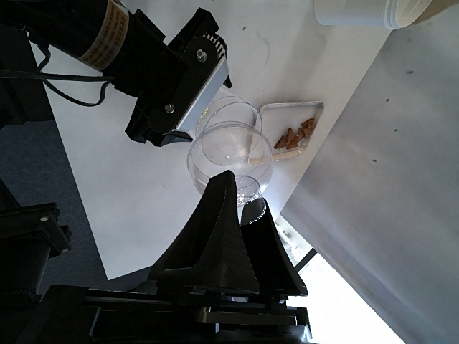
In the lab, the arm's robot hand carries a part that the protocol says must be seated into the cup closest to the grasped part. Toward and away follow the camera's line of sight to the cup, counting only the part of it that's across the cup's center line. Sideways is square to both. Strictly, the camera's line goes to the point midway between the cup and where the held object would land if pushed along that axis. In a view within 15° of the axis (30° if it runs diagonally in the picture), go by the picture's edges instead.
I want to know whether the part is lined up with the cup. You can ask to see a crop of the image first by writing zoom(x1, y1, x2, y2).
zoom(110, 30, 290, 210)
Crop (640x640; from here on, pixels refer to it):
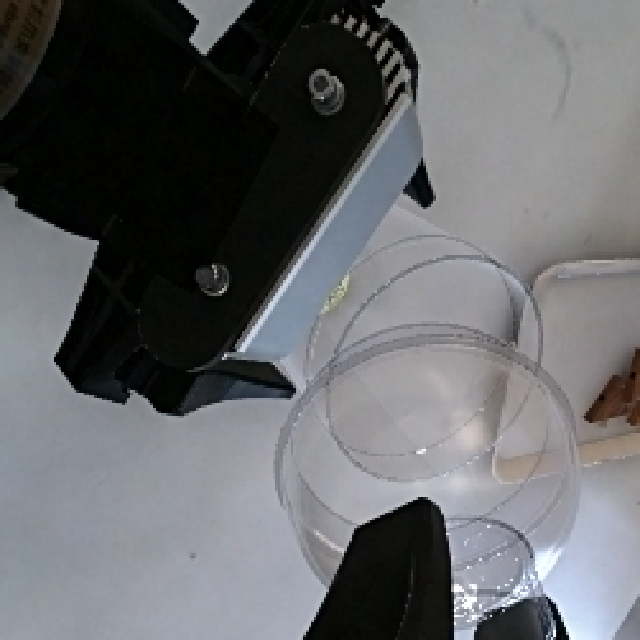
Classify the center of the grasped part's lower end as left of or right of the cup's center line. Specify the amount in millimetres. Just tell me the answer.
Left, 18.5 mm
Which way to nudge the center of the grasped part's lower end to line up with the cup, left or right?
Right
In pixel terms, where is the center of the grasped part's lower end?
(422,444)
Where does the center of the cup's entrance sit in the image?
(442,381)
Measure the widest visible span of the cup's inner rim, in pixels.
241 px
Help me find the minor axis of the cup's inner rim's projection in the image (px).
182 px
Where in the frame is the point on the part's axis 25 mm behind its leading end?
(434,497)
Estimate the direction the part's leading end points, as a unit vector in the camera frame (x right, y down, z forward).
[-0.13, -0.67, 0.73]
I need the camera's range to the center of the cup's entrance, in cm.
20.9 cm
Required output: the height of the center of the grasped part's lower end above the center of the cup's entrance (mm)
27.2 mm
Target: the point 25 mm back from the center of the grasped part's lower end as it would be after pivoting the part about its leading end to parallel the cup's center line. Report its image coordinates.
(464,490)
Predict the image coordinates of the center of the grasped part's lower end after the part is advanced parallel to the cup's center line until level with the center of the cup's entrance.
(385,402)
